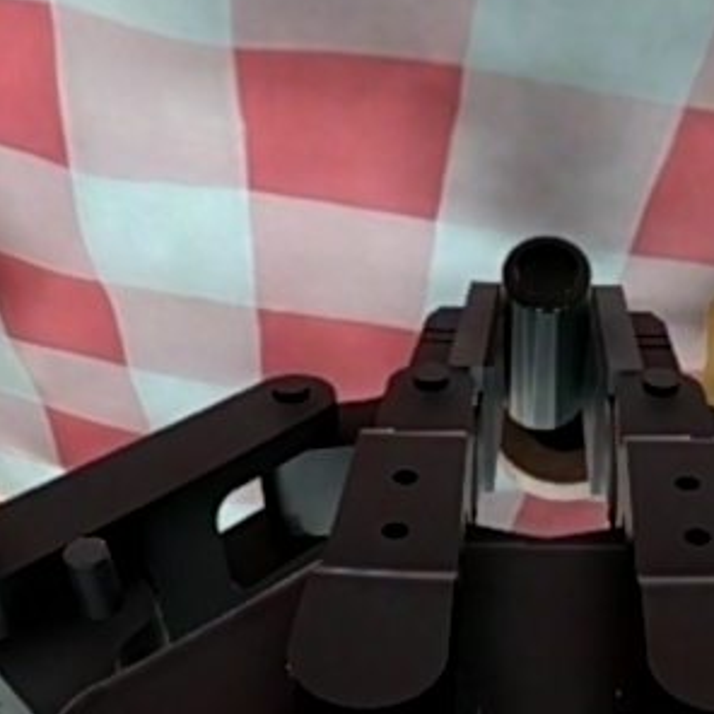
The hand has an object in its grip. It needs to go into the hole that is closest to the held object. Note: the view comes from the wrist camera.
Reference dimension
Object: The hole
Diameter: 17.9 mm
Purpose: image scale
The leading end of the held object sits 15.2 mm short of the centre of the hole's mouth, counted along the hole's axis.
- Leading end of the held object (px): [543, 392]
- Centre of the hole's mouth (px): [565, 410]
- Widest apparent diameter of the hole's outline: 85 px
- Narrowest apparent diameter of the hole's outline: 80 px
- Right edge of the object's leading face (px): [584, 395]
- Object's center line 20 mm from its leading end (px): [544, 343]
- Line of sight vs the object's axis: 25°
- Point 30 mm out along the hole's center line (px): [570, 365]
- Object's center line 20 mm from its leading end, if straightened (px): [544, 359]
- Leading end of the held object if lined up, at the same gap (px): [567, 389]
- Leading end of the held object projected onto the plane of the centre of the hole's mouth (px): [542, 412]
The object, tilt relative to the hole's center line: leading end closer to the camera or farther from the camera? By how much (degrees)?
8° closer
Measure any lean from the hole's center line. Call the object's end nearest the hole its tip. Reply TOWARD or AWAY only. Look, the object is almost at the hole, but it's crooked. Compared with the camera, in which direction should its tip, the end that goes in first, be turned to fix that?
AWAY
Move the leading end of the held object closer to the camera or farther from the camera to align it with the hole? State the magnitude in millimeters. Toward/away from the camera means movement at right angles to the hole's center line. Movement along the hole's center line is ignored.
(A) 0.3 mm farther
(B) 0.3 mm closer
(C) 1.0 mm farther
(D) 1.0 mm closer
C
